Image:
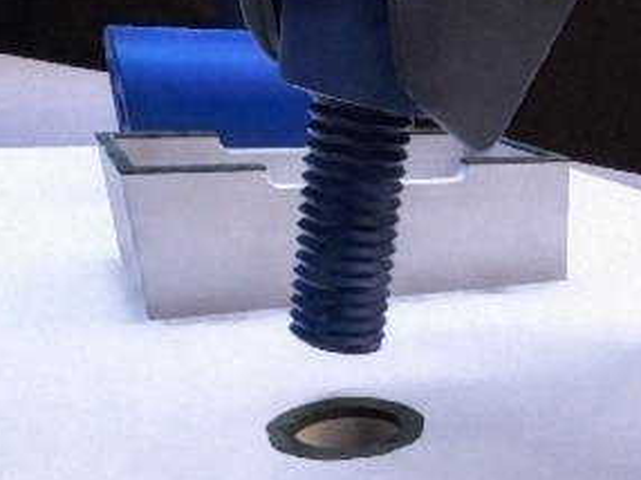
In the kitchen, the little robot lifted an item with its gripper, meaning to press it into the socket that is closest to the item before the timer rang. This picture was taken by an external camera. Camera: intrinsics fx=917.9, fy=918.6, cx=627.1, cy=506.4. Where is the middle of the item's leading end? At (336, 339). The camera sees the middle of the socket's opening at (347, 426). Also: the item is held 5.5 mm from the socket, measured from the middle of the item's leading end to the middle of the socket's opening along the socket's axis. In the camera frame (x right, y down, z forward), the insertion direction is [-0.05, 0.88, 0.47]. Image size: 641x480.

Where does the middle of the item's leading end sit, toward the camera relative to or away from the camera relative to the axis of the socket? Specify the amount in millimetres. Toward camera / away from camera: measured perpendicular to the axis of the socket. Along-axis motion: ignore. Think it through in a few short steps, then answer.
Lower end at (336, 339), socket at (347, 426)
Gap along the axis ≈ 5.5 mm
Pushed straight in, it lands at (342, 397)
Its miss has a component of 28.7 px away from the camera
Scale that way ≈ 4.28 px/mm
Offset = 28.7 / 4.28 = 6.7 mm
Answer: Away, 6.7 mm
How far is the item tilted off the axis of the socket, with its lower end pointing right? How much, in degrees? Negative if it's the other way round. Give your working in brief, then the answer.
Lower end at (336, 339)
20 mm back along its center line: (362, 98)
If it were straight, that would be at (311, 90)
The difference has a component of 50.2 px right
At about 13.32 px/mm, that's 50.2 / 13.32 = 3.8 mm
Its rear end leans asin(3.8 / 20) = 11° that way, so its lower end points left
Answer: -11
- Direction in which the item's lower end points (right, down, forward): [-0.24, 0.87, 0.43]
